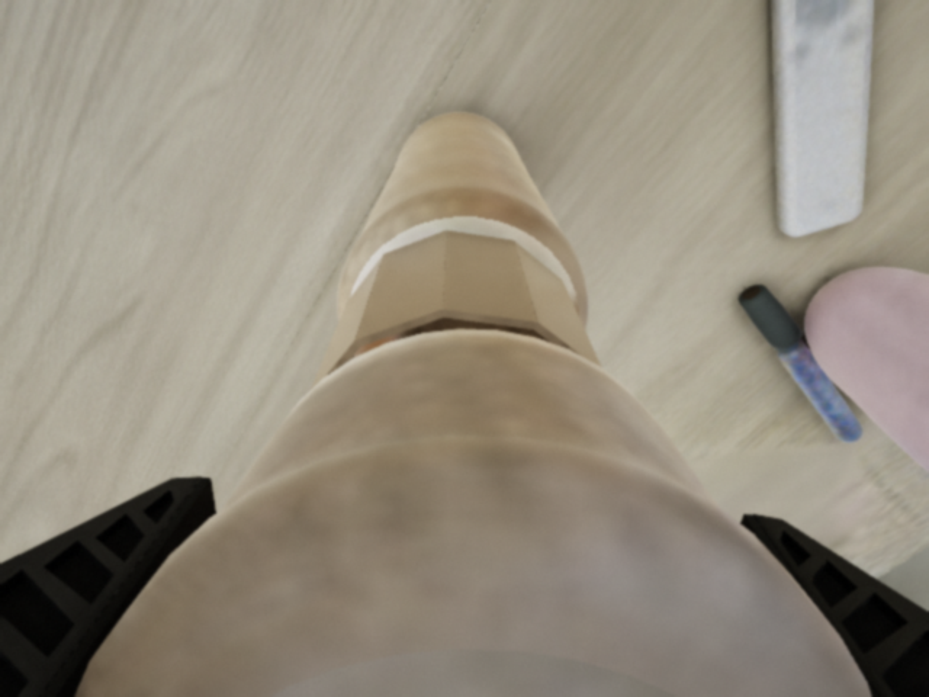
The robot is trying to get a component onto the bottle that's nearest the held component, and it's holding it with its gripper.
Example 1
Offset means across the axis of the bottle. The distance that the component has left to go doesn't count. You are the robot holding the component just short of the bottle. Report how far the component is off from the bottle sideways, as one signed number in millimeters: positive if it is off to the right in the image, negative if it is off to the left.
+0.9 mm
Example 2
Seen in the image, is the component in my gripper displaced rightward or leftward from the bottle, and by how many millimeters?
Rightward, 0.9 mm
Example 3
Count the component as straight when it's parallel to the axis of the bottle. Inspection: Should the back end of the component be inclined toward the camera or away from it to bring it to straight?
The back end should be inclined 12.1° away from the camera.
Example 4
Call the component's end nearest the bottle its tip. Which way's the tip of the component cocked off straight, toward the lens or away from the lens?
Away
